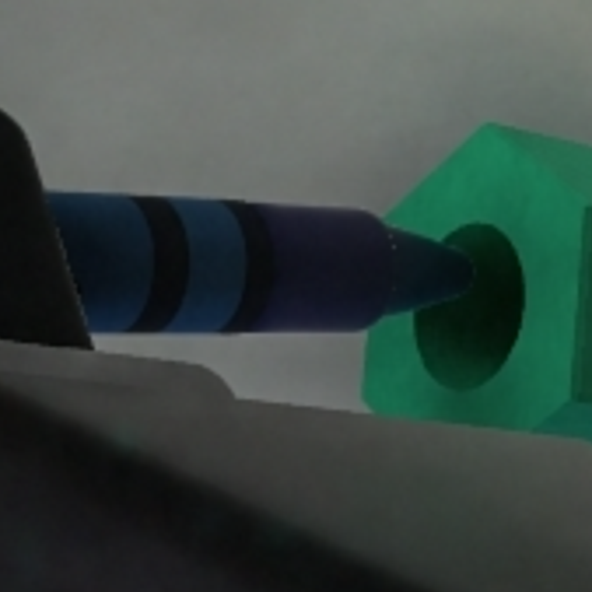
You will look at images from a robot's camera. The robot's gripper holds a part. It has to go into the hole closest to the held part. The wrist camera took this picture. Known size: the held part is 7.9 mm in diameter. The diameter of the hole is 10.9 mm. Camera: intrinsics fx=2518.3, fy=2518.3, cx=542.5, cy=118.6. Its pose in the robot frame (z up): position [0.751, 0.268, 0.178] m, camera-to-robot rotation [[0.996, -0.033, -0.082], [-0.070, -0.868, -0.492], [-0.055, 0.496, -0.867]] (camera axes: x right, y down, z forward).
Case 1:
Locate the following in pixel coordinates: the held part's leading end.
(466, 273)
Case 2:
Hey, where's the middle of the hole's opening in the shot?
(468, 306)
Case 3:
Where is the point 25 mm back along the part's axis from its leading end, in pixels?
(140, 264)
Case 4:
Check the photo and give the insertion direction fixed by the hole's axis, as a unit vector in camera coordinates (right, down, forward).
[0.74, 0.18, 0.65]
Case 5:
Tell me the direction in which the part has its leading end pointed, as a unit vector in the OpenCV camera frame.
[0.73, 0.06, 0.69]
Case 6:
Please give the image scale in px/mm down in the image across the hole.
15.6
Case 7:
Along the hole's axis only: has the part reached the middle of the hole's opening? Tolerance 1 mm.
Yes
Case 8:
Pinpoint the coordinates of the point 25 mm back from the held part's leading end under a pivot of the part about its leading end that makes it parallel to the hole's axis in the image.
(136, 213)
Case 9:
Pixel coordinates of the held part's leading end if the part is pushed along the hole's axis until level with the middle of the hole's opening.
(474, 274)
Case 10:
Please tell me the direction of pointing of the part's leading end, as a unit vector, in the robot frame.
[0.66, -0.44, -0.60]
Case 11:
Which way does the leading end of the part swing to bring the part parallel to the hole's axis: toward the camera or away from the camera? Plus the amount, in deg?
Toward, 3°
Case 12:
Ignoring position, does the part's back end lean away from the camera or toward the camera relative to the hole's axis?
Toward
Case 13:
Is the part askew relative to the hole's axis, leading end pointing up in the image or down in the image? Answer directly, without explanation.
Up
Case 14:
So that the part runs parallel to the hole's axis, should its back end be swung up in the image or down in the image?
Up
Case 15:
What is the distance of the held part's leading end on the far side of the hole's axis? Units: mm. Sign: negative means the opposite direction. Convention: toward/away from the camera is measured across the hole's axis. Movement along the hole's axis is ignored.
-0.1
